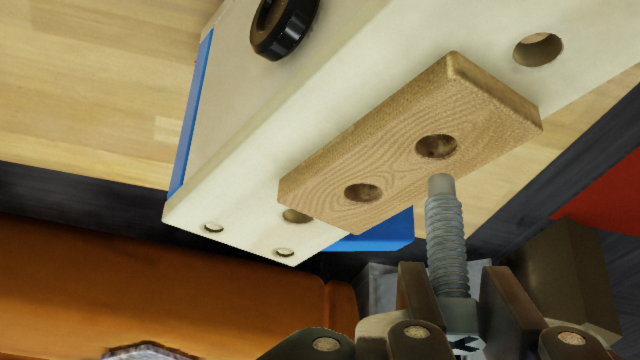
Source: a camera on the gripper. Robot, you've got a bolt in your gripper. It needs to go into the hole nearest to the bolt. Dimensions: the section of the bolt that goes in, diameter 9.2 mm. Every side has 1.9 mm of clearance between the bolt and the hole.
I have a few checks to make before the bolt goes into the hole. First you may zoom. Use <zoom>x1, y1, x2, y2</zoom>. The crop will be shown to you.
<zoom>300, 90, 490, 280</zoom>
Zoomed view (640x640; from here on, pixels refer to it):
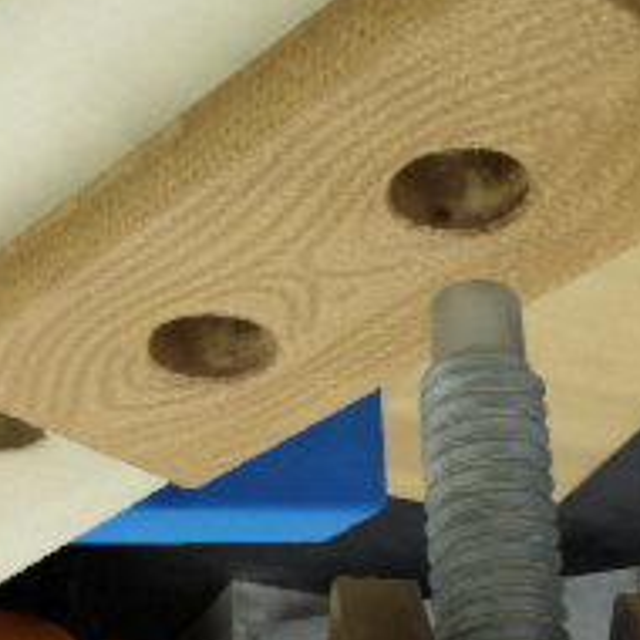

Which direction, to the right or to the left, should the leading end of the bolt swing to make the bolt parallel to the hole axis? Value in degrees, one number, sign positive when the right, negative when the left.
-0.3

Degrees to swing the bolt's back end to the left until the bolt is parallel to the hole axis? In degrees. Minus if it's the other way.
-0.3

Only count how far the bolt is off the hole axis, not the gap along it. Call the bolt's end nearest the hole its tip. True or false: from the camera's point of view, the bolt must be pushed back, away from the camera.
False

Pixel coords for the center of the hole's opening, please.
(459,193)

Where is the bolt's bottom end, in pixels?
(473,302)

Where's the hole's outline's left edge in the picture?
(389,200)

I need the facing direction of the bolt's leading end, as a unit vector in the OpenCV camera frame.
[0.04, -0.83, 0.55]

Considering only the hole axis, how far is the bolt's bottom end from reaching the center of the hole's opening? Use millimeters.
11 mm

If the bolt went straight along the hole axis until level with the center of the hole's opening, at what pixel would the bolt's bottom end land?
(465,204)

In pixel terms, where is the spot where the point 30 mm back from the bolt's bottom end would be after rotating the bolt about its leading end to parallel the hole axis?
(499,598)

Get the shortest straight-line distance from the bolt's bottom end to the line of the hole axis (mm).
2 mm
